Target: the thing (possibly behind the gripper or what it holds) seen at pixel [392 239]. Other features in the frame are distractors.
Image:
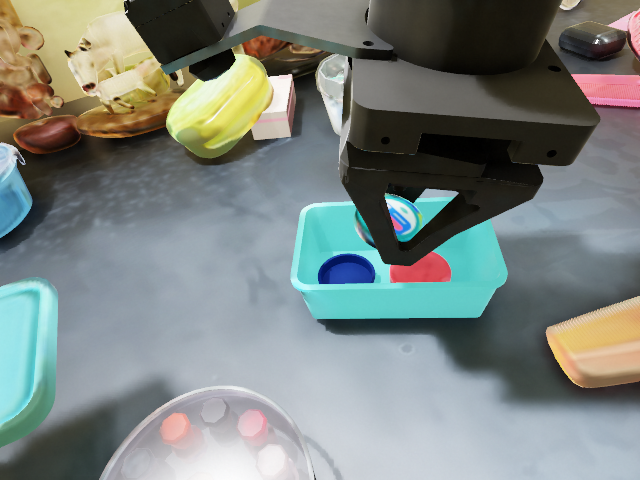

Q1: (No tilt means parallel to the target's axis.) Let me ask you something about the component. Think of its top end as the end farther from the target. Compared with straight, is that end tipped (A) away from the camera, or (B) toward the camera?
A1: B

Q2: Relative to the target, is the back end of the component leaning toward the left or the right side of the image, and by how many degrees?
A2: Toward the right side, 16 degrees

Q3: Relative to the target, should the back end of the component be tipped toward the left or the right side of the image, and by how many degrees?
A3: Toward the left side, 16 degrees

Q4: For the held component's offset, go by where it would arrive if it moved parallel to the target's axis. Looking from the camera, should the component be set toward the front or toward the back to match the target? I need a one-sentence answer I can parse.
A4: It should be set toward the back.

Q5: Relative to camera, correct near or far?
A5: Far

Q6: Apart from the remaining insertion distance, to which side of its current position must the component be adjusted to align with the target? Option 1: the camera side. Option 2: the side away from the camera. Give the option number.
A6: 2

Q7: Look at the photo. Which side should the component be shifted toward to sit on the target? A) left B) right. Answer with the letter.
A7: B

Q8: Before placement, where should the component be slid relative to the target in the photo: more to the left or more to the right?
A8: It should be slid more to the right.

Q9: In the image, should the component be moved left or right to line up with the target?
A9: Right
